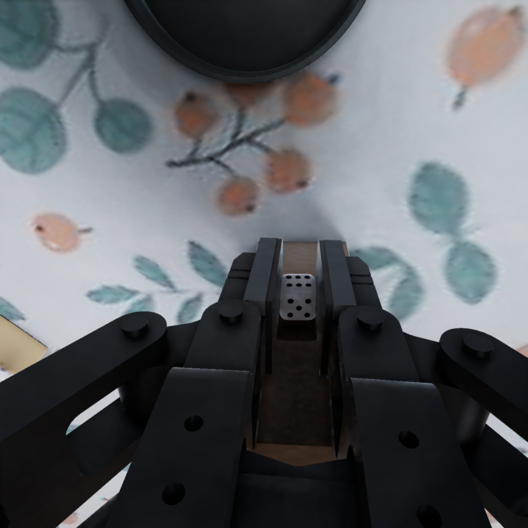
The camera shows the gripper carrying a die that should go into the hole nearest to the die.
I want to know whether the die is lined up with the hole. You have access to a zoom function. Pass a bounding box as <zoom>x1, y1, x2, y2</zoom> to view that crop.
<zoom>230, 260, 330, 360</zoom>
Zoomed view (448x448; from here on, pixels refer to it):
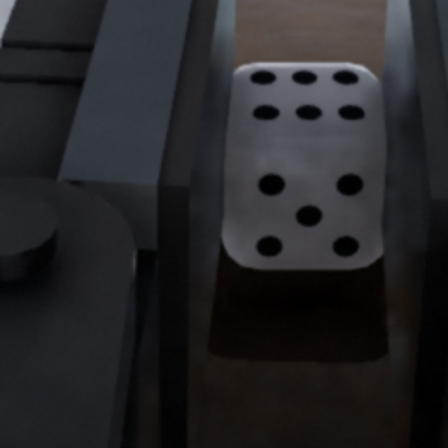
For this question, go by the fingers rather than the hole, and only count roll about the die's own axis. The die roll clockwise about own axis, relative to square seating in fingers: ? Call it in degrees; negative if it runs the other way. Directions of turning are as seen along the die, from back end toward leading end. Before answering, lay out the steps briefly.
Across its leading end, its midline runs from (222, 232) to (377, 232)
Square in the fingers, that would run from (222, 228) to (378, 236)
So it's rolled about 5° anticlockwise
=> -5
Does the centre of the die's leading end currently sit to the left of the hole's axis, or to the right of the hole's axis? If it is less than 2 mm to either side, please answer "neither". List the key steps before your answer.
Leading end at (300, 232), hole at (295, 294)
Gap along the axis ≈ 1.9 mm
Pushed straight in, it lands at (299, 252)
Its miss has a component of 3.3 px to the right
Scale that way ≈ 13.68 px/mm
Offset = 3.3 / 13.68 = 0.2 mm
=> neither
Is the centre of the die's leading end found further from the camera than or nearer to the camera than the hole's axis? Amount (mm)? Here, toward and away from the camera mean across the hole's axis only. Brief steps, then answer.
Leading end at (300, 232), hole at (295, 294)
Gap along the axis ≈ 1.9 mm
Pushed straight in, it lands at (299, 252)
Its miss has a component of 42.3 px further from the camera
Scale that way ≈ 8.66 px/mm
Offset = 42.3 / 8.66 = 4.9 mm
=> 4.9 mm further
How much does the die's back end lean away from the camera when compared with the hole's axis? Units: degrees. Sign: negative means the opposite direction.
0
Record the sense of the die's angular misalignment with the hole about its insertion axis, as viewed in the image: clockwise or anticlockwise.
anticlockwise
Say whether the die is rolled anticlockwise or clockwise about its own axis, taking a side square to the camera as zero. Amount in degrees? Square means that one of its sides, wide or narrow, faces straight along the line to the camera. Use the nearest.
5 deg anticlockwise
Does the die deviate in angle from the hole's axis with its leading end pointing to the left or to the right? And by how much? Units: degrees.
1 deg left
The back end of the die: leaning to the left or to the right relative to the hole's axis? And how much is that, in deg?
1 deg right
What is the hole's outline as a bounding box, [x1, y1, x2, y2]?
[191, 231, 400, 364]
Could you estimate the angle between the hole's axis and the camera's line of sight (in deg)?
50
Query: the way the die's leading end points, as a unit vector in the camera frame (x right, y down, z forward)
[0.01, 0.86, 0.51]
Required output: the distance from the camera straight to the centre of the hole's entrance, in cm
12.4 cm
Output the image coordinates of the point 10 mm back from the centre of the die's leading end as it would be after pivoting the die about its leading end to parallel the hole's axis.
(302, 120)
